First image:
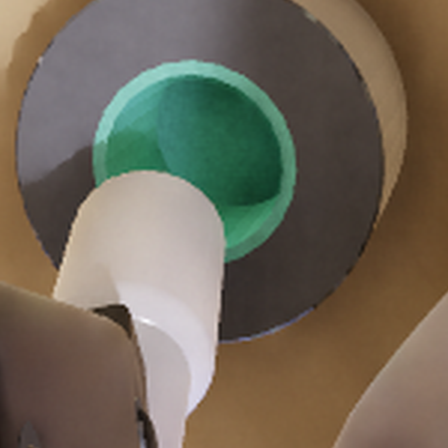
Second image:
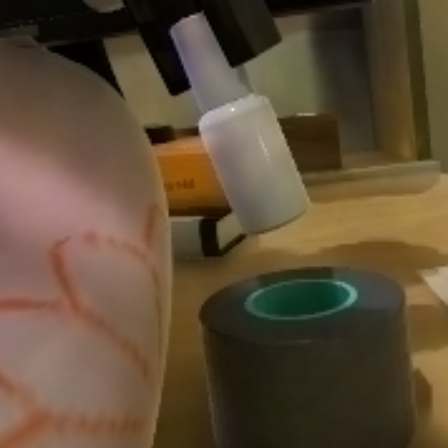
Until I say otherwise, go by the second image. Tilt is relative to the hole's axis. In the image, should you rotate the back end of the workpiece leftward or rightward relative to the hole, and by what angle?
Rightward, 16°
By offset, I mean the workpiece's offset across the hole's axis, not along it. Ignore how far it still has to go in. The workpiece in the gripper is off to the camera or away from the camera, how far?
Away from the camera, 3.6 mm.
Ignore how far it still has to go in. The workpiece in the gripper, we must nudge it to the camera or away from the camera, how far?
To the camera, 3.6 mm.
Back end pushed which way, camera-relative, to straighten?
Away from the camera.
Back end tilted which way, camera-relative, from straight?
Toward the camera.
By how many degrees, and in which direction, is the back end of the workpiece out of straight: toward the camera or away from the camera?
2°, toward the camera
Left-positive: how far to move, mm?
-3.8 mm
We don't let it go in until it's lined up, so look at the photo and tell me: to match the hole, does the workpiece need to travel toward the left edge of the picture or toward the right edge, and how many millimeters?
Toward the right edge, 3.8 mm
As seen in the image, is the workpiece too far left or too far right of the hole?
Too far left
